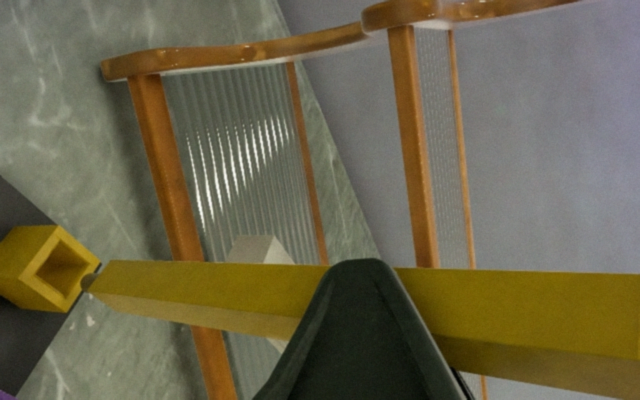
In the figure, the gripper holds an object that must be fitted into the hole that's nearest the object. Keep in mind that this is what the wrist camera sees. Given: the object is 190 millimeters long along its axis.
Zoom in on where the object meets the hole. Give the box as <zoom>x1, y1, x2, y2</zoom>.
<zoom>20, 220, 180, 380</zoom>
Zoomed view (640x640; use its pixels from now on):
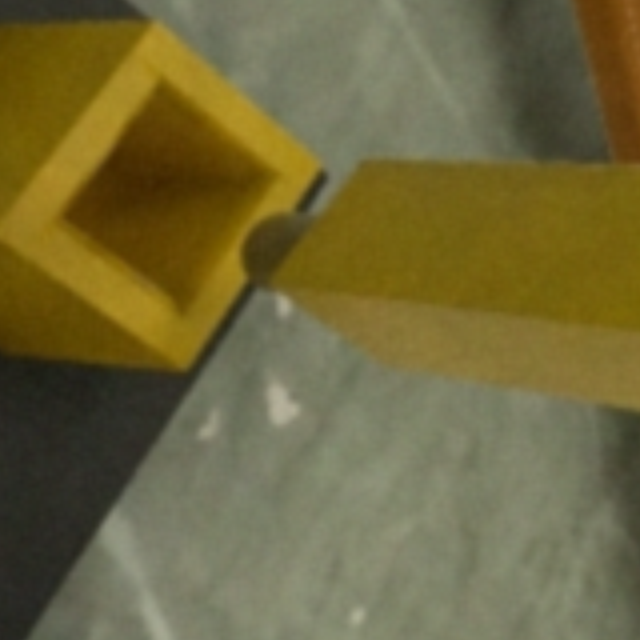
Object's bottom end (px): (269, 251)
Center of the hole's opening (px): (172, 196)
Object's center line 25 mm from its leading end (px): (388, 263)
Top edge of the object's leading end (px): (273, 217)
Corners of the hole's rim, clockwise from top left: (162, 81), (274, 175), (181, 311), (58, 220)
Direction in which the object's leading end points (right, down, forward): [-0.76, 0.07, 0.65]
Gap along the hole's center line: 11.9 mm
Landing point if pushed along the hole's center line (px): (191, 247)

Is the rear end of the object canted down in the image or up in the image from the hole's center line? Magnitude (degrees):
1° down

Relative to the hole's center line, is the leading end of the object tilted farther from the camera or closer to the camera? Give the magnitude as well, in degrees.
14° farther

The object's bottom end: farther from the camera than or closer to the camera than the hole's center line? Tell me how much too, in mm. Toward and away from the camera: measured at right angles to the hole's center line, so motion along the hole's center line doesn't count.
2.9 mm farther

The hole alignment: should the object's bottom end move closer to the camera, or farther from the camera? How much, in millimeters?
2.9 mm closer

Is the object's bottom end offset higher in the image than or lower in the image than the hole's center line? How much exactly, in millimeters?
5.0 mm lower

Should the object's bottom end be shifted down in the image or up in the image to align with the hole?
Up
